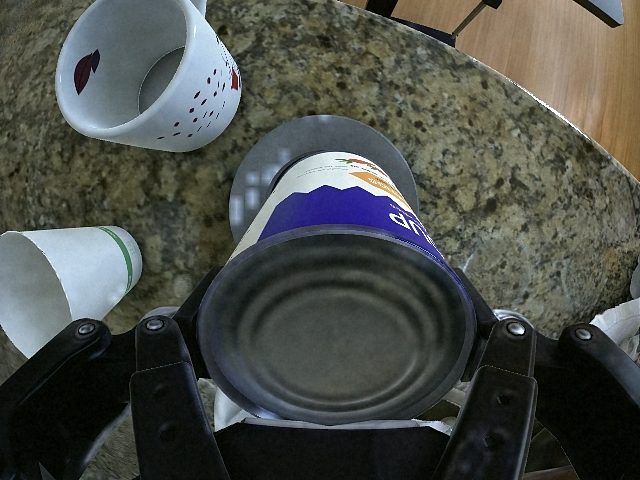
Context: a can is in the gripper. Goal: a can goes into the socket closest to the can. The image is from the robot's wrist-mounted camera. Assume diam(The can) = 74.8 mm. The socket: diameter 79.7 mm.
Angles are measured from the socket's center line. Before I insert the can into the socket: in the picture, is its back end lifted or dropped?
Dropped

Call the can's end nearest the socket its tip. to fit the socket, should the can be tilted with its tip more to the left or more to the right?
left

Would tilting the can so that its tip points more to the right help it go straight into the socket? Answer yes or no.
no

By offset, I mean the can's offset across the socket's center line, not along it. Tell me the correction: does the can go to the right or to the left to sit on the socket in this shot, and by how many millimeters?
To the left, 5.1 millimeters

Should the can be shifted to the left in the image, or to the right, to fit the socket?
It should be shifted to the left.
